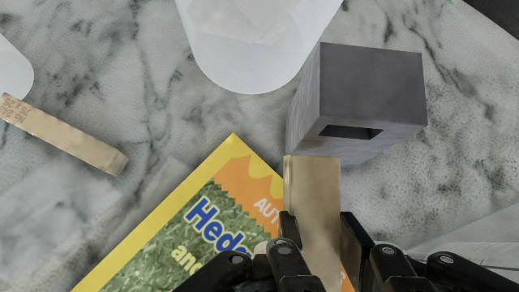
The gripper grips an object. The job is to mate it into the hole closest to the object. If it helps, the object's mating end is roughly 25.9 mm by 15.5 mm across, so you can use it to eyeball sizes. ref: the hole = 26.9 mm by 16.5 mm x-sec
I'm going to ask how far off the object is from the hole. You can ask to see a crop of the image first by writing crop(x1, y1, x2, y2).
crop(220, 42, 470, 292)
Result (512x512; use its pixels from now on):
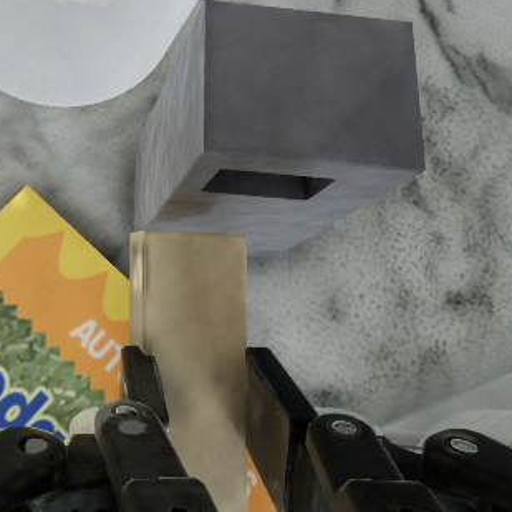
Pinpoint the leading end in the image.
[186, 233]
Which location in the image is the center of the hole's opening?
[265, 185]
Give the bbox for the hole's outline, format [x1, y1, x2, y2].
[200, 168, 337, 200]
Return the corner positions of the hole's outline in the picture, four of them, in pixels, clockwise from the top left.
[220, 168], [337, 179], [306, 200], [200, 191]
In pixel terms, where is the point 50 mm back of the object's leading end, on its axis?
[182, 439]
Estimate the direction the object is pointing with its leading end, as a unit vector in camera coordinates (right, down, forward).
[0.02, -1.00, 0.05]
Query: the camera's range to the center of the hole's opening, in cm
16.4 cm
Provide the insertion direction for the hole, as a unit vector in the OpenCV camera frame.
[0.06, -0.96, 0.28]
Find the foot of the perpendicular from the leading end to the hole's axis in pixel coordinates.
[266, 224]
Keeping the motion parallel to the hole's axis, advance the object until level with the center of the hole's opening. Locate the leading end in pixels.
[186, 197]
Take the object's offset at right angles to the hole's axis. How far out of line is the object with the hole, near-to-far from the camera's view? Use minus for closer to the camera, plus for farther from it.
+8.4 mm
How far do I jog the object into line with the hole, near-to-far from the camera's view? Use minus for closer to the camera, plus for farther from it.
-8.4 mm
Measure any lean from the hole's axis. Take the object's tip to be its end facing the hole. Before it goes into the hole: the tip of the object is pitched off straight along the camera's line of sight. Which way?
Toward the lens
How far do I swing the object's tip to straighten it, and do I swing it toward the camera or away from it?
14°, away from the camera
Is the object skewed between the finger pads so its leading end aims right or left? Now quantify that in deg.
right, 1 degree
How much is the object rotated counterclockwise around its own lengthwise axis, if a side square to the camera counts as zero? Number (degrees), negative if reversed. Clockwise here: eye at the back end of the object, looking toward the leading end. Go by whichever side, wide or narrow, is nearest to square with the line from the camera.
-17
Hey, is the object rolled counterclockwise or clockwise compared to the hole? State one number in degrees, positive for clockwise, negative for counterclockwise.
4
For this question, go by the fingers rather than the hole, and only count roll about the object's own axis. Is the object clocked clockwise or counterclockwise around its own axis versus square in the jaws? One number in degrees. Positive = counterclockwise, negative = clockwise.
-8
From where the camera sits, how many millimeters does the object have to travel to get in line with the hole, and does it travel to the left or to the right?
18.8 mm, to the right
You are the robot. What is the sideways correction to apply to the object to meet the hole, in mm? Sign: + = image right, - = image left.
+18.8 mm
